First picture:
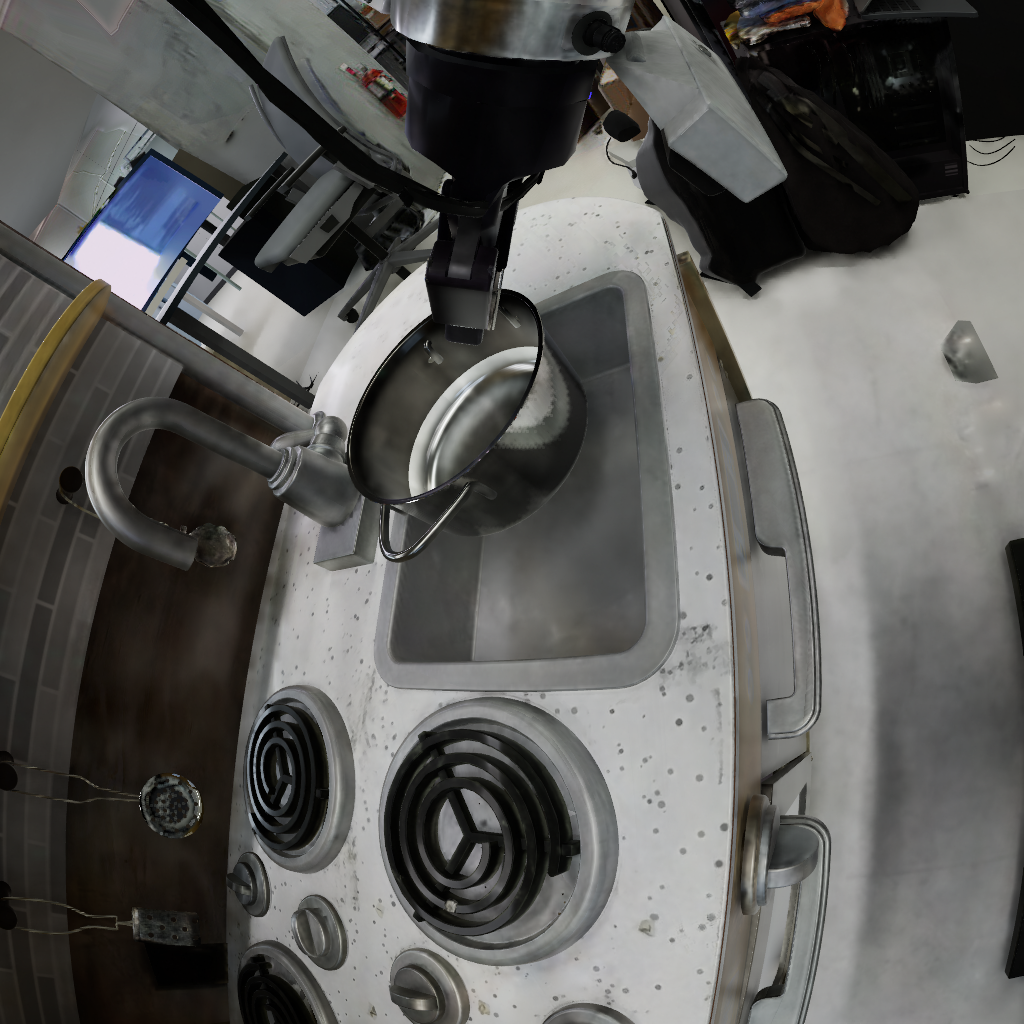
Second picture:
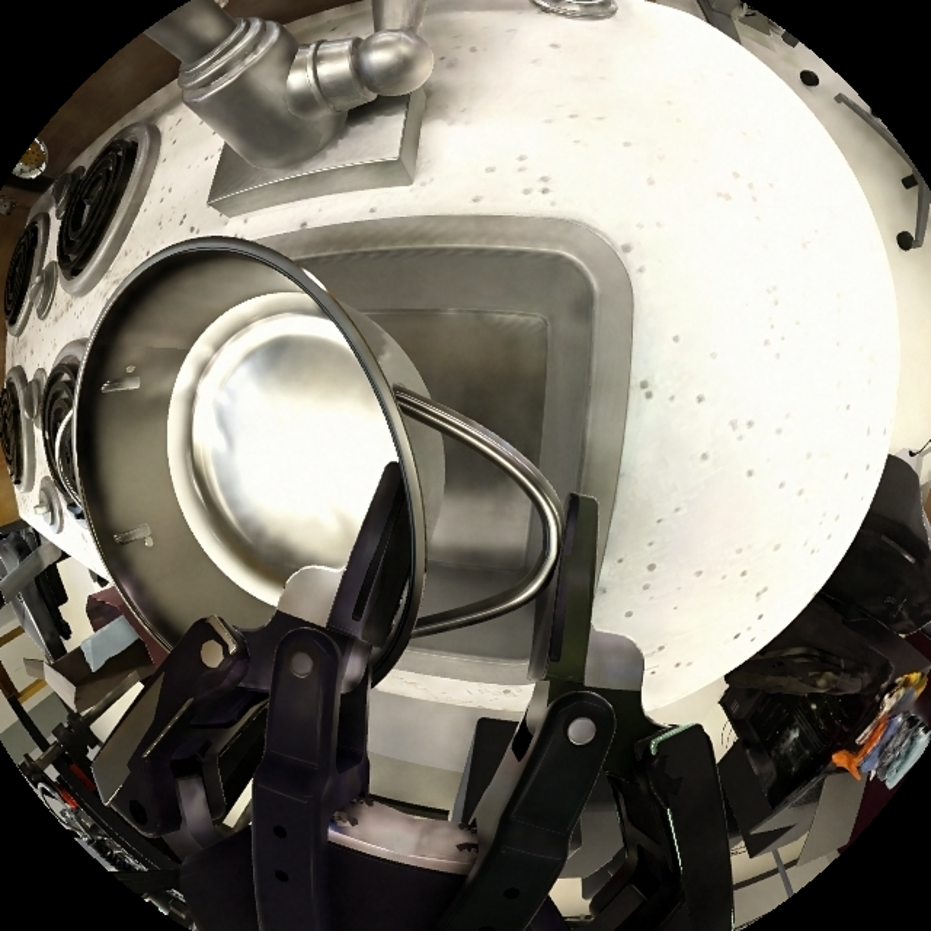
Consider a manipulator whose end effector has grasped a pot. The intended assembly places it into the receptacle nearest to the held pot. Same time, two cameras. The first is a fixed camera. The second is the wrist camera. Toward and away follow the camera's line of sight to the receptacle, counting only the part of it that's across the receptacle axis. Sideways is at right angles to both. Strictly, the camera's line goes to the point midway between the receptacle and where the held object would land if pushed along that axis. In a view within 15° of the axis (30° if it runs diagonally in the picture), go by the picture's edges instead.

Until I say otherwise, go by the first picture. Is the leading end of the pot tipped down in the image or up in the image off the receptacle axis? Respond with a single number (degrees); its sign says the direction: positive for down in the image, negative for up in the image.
1
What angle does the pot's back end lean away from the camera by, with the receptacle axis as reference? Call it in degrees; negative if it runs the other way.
-1
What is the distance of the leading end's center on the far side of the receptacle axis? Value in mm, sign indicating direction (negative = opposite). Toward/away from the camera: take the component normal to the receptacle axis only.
7.4
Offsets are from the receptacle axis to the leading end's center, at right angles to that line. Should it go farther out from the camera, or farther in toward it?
Farther in toward the camera, 7.4 mm.
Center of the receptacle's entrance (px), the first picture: (507,461)
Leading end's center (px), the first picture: (502,445)
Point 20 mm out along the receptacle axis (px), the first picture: (486,444)
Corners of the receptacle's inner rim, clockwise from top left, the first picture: (434,363), (621,279), (645,652), (386,663)
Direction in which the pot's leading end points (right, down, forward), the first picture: [0.56, 0.39, 0.73]
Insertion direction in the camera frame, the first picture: [0.58, 0.38, 0.72]
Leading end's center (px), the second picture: (295,458)
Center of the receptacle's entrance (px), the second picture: (282,458)
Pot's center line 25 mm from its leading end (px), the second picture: (256,474)
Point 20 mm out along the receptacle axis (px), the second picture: (251,468)
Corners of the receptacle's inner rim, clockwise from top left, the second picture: (136,299), (597,258), (545,665), (154,570)
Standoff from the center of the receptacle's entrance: 3.9 mm
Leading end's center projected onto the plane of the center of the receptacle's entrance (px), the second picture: (301,456)
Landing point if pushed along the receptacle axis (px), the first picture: (506,448)
